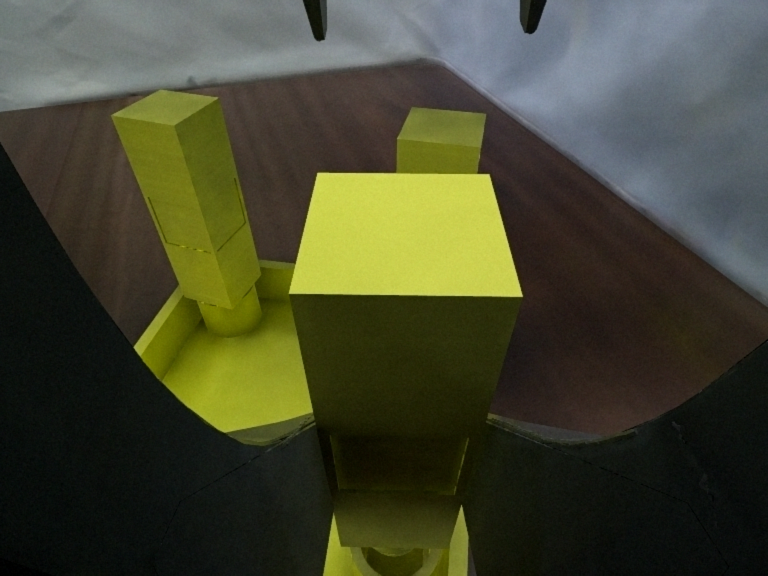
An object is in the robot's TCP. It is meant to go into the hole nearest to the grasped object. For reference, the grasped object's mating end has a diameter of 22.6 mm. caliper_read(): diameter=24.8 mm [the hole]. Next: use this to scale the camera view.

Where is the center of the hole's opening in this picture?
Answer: (395, 538)

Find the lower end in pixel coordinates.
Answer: (394, 523)

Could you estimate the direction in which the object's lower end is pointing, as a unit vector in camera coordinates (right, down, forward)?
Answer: [0.00, 0.72, 0.70]

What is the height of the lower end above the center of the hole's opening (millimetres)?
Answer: 9 mm

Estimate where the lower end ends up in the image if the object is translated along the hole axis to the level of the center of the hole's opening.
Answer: (393, 532)

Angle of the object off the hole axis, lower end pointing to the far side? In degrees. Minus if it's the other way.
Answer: 1

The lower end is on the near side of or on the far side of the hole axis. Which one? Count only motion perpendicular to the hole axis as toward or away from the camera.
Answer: Far side

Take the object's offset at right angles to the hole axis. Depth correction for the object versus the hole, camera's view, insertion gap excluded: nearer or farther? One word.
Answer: nearer

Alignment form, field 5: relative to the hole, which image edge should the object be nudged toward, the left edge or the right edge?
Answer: Right edge

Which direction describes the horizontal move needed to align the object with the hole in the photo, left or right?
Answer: Right
